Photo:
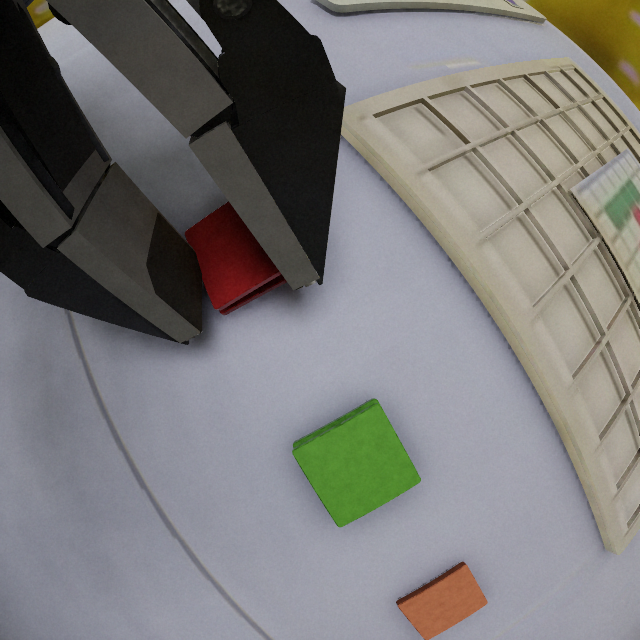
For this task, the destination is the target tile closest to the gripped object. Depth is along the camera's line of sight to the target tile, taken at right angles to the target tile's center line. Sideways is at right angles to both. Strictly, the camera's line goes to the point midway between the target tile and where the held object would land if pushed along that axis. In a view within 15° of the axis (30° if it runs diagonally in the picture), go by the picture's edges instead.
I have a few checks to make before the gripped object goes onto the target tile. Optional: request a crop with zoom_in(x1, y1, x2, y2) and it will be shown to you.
zoom_in(160, 150, 360, 350)
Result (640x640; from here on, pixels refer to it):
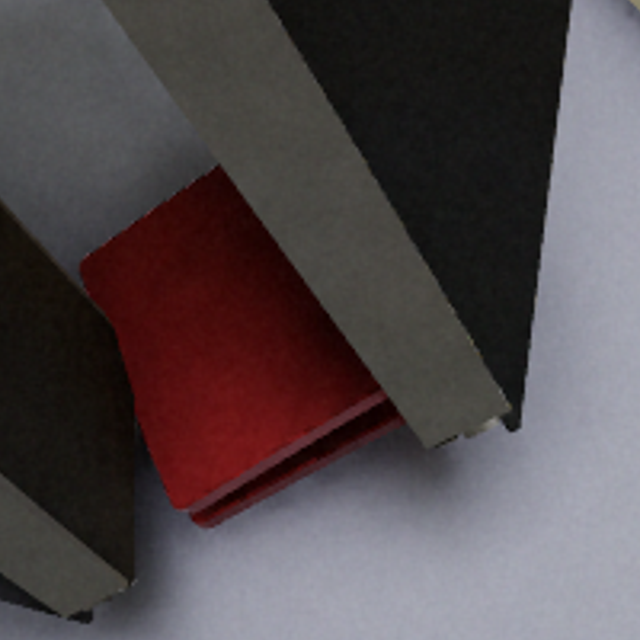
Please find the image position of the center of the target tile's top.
(261, 336)
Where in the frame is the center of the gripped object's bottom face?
(256, 309)
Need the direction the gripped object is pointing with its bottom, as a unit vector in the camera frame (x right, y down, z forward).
[0.19, 0.06, 0.98]
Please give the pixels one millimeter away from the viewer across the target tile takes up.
10.0
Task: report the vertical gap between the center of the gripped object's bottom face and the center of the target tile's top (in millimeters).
6.3
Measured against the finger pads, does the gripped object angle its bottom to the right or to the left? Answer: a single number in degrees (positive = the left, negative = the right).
0
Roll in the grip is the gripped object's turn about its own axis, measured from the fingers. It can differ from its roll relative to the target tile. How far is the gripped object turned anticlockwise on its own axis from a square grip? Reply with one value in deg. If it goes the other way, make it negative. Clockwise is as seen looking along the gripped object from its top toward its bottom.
5
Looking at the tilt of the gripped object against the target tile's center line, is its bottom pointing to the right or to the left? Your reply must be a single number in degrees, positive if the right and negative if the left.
15
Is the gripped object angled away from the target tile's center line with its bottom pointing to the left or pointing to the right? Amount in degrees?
15° right
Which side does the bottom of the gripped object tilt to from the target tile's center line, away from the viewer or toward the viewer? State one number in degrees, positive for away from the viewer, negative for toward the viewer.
0
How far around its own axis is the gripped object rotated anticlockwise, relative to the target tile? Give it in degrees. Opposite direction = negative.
-2
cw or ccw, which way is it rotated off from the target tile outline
cw
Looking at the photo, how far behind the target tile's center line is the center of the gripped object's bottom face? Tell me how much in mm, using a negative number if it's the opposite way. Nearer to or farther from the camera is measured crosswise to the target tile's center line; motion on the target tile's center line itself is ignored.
-0.6
